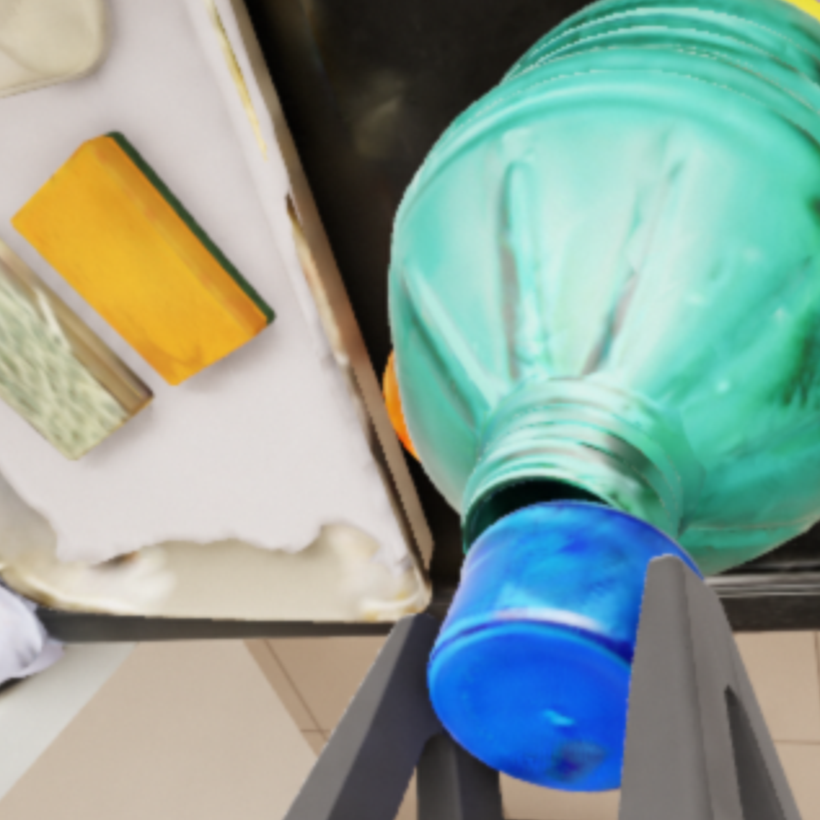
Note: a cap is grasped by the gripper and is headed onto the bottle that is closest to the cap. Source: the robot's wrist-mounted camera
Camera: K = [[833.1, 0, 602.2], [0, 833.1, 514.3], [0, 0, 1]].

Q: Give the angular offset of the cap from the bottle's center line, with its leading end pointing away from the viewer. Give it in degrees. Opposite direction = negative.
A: 0
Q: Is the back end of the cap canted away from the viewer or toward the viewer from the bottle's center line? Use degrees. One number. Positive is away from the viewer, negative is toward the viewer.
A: 0
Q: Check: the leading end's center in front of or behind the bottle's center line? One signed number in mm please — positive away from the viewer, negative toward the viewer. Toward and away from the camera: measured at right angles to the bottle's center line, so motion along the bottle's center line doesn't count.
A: 4.2
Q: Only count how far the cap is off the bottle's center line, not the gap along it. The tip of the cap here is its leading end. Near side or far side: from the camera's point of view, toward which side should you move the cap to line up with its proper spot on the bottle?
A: Near side
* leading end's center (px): [587, 600]
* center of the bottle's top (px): [555, 556]
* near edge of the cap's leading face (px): [622, 506]
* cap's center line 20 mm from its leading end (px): [553, 713]
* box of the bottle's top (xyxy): [459, 472, 654, 629]
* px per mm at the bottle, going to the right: 7.3
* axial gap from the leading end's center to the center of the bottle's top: 1.7 mm
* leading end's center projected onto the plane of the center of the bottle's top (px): [589, 592]
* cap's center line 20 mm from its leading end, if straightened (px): [550, 713]
